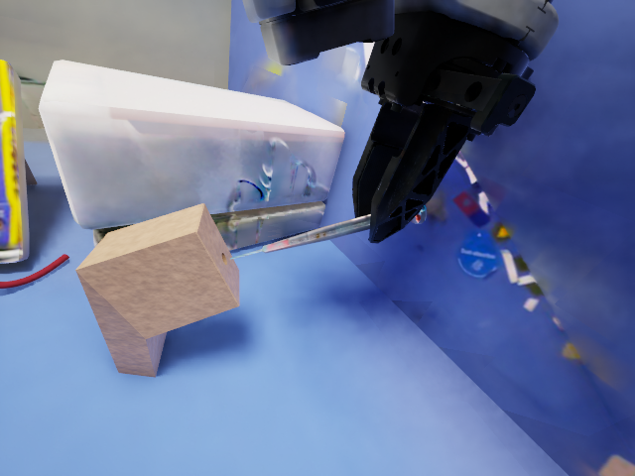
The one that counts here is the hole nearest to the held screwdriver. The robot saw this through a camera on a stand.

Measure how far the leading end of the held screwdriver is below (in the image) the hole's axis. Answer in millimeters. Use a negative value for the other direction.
+1.1
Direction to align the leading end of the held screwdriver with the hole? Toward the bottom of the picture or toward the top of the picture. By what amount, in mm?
Up, 1.1 mm
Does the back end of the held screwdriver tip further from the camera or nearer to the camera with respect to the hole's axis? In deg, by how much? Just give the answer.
Further, 4 degrees
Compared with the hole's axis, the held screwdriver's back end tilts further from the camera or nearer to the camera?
Further
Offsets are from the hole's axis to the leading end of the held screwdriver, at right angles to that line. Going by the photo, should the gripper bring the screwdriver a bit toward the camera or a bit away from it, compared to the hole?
A bit toward the camera, 10.1 mm.
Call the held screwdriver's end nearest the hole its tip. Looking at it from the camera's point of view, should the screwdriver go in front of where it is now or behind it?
front
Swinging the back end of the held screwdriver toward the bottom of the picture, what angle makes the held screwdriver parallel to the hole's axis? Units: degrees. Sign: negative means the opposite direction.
-4
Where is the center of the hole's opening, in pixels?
(224, 258)
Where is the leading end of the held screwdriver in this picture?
(230, 258)
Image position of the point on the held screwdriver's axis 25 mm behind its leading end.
(273, 247)
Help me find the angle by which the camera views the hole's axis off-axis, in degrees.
75 degrees
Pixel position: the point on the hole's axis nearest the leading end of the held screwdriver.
(225, 258)
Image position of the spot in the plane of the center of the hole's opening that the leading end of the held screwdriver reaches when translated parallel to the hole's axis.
(229, 259)
